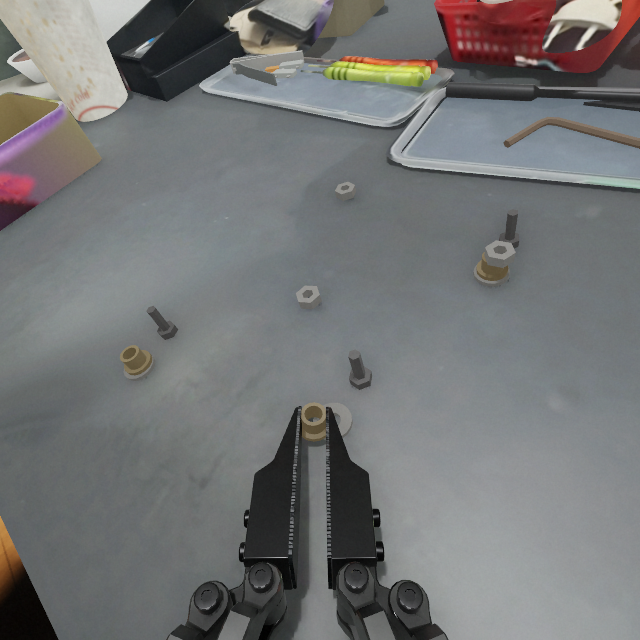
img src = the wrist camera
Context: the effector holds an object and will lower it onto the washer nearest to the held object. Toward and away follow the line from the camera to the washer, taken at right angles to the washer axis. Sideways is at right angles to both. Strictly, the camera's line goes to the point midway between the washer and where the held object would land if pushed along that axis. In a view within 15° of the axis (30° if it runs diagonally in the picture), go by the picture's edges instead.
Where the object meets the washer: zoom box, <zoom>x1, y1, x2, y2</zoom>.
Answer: <zoom>250, 360, 370, 480</zoom>
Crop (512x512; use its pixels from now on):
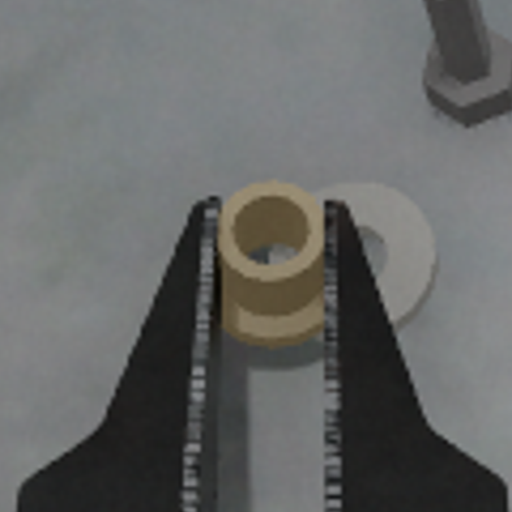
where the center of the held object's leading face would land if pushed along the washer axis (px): (279,287)
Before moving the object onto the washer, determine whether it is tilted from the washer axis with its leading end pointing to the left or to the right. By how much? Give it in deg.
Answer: 11° left
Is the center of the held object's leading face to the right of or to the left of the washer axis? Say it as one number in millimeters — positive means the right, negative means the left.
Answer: -7.1
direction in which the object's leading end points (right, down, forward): [0.03, 0.66, 0.75]
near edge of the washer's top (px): (386,328)
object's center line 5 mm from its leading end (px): (272,251)
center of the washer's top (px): (350,257)
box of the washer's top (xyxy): [268, 182, 434, 337]
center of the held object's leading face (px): (275,277)
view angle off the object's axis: 28°
